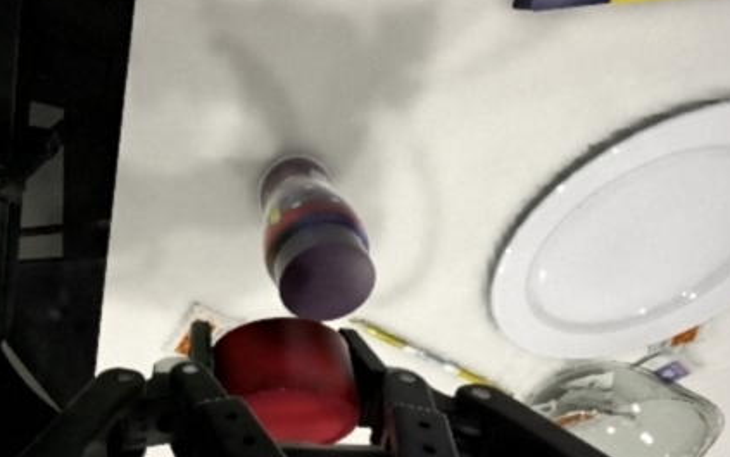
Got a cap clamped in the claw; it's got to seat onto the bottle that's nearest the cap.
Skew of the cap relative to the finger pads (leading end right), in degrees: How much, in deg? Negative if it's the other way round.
1
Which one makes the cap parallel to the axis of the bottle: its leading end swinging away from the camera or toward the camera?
away
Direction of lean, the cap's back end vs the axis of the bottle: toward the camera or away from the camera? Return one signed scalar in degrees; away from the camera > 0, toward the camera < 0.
11
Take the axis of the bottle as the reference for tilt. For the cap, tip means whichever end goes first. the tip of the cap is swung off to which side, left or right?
right
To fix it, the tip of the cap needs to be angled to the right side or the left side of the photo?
It needs to be angled to the left side.
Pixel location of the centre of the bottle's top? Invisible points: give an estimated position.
[326, 285]
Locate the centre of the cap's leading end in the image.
[276, 359]
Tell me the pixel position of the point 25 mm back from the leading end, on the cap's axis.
[281, 420]
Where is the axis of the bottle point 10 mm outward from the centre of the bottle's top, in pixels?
[331, 298]
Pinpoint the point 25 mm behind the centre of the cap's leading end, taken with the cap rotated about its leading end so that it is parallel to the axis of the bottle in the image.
[284, 411]
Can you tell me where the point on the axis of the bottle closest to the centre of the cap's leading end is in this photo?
[349, 345]
